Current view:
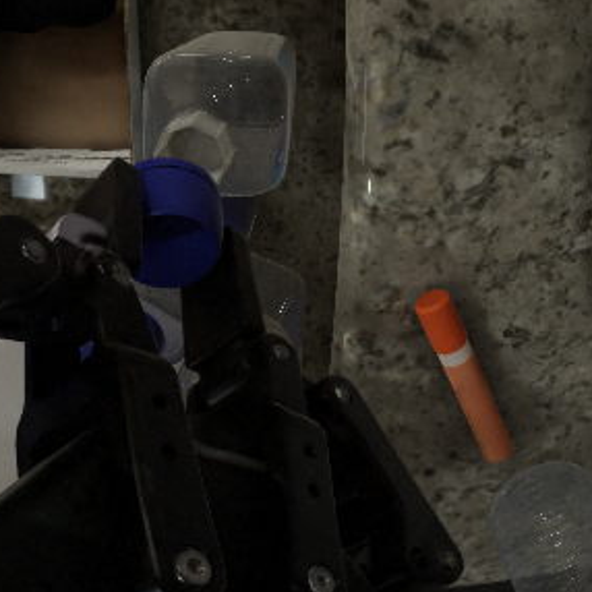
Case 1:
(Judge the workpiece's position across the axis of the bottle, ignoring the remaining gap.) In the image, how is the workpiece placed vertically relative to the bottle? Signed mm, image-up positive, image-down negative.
-2 mm

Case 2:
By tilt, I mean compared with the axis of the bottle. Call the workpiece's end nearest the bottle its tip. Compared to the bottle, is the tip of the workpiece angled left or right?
Left.

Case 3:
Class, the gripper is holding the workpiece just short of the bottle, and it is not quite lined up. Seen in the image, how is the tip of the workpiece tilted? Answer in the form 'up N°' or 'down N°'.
up 16°

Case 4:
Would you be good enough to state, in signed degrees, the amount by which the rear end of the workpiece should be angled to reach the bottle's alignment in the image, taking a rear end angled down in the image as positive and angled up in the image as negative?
-16°
